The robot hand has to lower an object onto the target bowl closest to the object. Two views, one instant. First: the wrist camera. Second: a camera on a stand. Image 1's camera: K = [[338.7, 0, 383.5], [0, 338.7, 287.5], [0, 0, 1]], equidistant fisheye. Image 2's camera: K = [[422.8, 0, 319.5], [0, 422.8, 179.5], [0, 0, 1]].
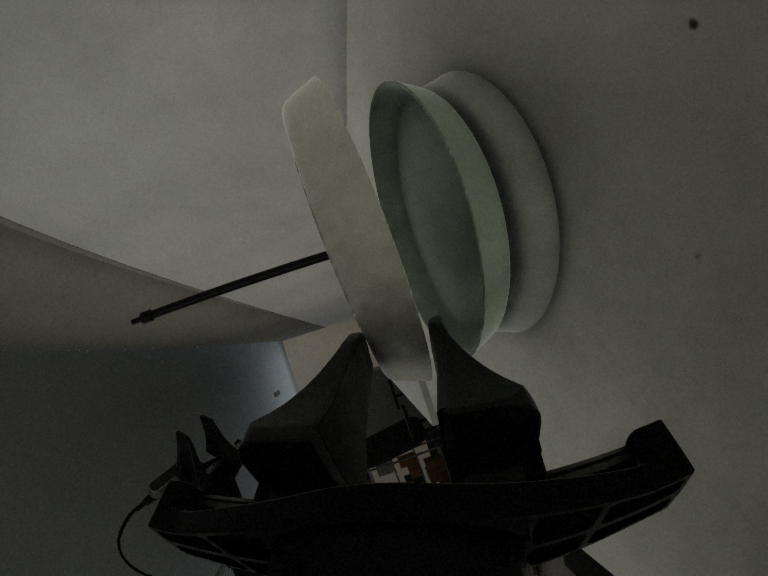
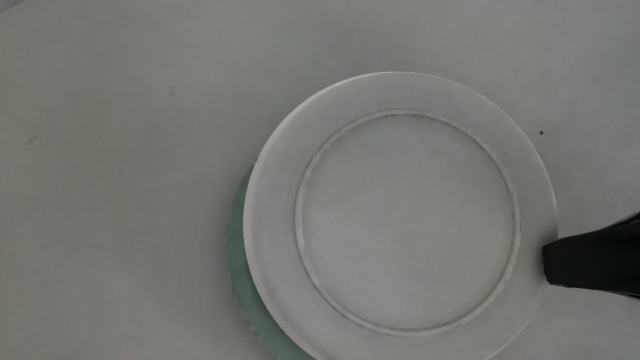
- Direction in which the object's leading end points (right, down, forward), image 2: [-0.02, 0.14, 0.99]
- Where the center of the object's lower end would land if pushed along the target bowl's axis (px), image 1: (417, 216)

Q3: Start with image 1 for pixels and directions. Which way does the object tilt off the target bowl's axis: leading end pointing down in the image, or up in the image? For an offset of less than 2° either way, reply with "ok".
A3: Up
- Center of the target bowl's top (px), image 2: (366, 240)
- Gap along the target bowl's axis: 31.4 mm

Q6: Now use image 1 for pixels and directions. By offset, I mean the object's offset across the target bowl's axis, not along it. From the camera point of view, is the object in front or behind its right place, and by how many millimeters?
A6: In front, 16.9 mm
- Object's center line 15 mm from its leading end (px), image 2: (404, 219)
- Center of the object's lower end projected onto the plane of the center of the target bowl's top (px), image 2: (388, 227)
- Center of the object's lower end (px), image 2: (399, 220)
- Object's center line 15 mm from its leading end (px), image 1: (343, 239)
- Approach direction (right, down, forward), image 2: [-0.05, 0.23, 0.97]
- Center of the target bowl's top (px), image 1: (412, 223)

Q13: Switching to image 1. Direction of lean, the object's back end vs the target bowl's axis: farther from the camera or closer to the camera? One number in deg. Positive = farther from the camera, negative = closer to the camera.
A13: 3

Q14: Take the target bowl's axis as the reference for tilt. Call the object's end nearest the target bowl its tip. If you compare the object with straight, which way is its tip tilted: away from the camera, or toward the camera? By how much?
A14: Toward the camera, 3 degrees
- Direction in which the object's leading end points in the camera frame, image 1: [0.93, -0.37, 0.06]

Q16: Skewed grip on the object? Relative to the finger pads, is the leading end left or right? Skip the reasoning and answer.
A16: Right
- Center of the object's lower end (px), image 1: (367, 230)
